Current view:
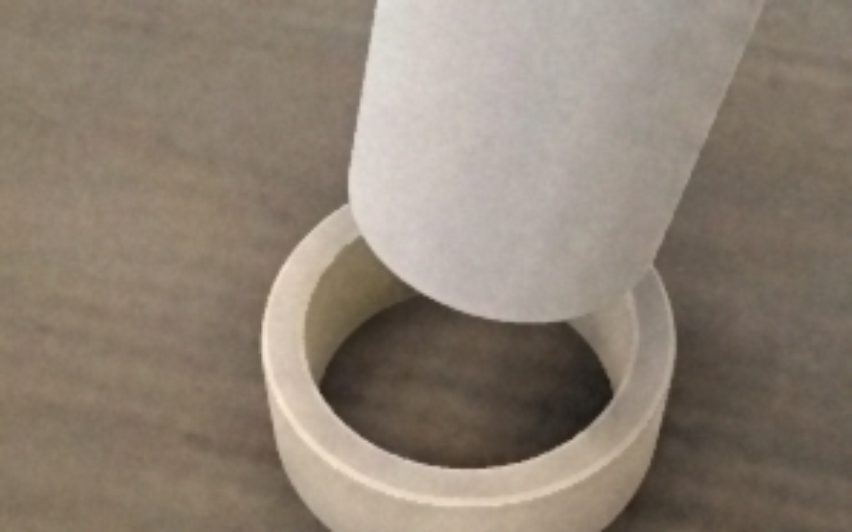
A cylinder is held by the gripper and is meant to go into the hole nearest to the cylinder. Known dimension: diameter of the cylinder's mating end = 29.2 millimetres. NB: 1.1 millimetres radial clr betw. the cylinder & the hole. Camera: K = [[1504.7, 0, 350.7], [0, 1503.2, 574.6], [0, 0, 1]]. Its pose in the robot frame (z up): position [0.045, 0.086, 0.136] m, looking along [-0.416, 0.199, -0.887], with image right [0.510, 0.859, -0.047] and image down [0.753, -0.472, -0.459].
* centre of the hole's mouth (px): (467, 324)
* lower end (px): (505, 201)
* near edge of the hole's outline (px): (459, 467)
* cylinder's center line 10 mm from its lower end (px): (529, 117)
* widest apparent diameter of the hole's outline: 334 px
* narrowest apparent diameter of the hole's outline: 269 px
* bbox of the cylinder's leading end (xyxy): [347, 89, 660, 324]
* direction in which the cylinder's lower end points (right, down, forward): [-0.12, 0.50, 0.85]
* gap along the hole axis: 13.5 mm
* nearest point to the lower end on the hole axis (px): (470, 234)
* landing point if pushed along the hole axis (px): (499, 292)
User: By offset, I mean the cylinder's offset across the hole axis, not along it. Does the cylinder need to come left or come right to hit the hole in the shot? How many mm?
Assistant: Left, 3.0 mm
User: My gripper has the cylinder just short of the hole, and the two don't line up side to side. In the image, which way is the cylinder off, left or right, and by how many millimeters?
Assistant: Right, 3.0 mm
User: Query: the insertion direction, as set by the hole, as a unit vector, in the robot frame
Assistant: [0.00, 0.00, -1.00]
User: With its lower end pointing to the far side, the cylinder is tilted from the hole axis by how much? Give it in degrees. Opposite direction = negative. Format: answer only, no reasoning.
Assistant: -4
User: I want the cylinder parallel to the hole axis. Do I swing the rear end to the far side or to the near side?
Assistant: near side
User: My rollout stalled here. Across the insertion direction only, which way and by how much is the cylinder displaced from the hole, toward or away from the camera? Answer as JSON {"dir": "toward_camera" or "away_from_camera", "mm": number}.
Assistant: {"dir": "away_from_camera", "mm": 4.1}
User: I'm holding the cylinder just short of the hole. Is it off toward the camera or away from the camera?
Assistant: It's off away from the camera.
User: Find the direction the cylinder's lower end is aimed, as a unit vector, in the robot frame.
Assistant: [-0.04, -0.17, -0.98]
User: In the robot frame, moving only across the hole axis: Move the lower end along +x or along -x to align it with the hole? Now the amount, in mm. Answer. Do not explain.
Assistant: 1.6 mm +x
